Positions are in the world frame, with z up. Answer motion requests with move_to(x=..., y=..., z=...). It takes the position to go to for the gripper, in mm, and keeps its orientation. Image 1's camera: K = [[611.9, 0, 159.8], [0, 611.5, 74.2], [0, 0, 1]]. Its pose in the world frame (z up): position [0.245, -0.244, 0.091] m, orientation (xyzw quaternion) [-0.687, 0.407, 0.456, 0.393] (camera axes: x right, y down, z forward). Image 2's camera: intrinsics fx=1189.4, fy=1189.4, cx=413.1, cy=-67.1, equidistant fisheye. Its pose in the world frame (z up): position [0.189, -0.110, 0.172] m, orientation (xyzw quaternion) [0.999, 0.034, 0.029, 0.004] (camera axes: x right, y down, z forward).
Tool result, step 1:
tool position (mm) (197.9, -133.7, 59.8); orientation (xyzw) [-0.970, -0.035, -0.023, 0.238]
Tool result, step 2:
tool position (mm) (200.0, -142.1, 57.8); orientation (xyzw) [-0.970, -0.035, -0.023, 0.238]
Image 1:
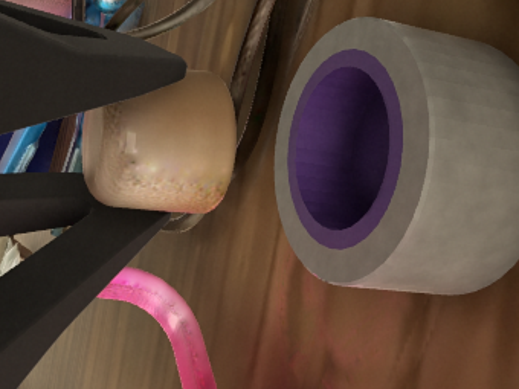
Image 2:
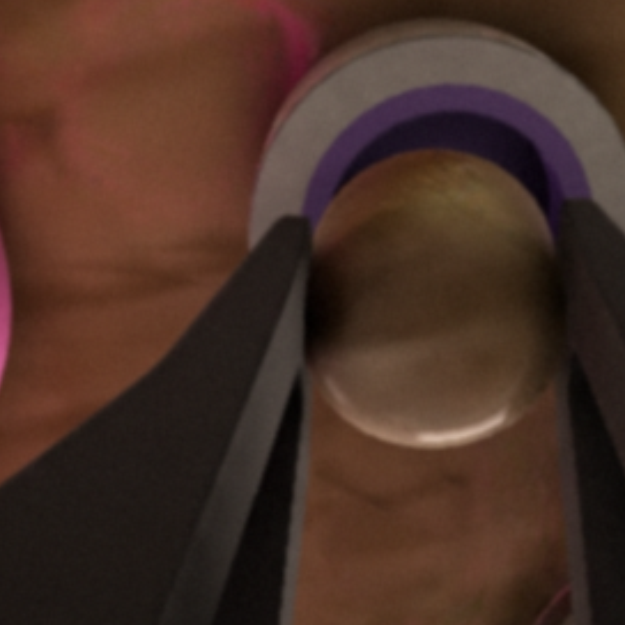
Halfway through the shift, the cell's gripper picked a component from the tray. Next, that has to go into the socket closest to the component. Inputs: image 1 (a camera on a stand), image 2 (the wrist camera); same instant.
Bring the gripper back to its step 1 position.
move_to(x=197.9, y=-133.7, z=59.8)
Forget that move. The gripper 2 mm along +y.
move_to(x=200.0, y=-140.1, z=57.8)
